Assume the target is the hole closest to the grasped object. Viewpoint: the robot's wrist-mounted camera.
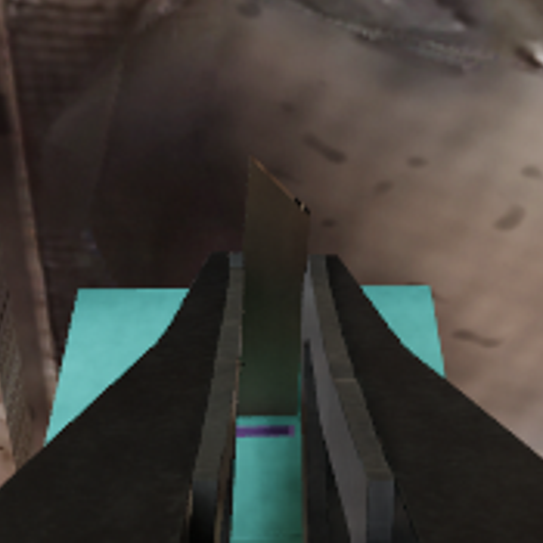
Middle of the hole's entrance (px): (252, 431)
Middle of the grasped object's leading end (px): (263, 414)
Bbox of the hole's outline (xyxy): [216, 426, 289, 437]
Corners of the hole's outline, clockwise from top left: (216, 427), (289, 426), (289, 435), (216, 437)
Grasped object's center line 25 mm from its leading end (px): (267, 328)
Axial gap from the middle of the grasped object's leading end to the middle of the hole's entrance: 1 mm
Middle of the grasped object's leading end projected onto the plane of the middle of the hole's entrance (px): (263, 418)
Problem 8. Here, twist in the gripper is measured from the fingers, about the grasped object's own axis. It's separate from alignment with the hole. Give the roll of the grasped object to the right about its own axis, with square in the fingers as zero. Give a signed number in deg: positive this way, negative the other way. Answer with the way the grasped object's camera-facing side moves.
0.1
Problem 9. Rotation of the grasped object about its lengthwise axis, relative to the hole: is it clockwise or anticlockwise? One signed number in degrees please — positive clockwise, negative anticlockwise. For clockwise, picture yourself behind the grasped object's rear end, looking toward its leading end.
-0.2
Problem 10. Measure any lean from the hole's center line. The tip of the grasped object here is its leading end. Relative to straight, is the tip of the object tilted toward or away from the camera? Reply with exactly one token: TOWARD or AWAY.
AWAY
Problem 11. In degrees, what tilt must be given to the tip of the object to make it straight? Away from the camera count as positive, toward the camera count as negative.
-5.2°
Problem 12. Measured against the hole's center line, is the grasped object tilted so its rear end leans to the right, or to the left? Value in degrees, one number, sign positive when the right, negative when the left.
1.0
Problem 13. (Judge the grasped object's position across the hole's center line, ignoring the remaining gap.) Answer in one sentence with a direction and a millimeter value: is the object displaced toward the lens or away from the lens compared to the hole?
It is displaced 3 mm away from the lens.
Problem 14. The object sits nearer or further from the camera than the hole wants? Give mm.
Further, 3 mm.
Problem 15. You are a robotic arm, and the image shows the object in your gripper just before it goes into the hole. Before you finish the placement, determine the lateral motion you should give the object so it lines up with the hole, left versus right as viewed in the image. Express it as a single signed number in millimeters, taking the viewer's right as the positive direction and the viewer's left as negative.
-2 mm
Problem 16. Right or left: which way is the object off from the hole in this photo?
It's off to the right.
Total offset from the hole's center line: 3 mm
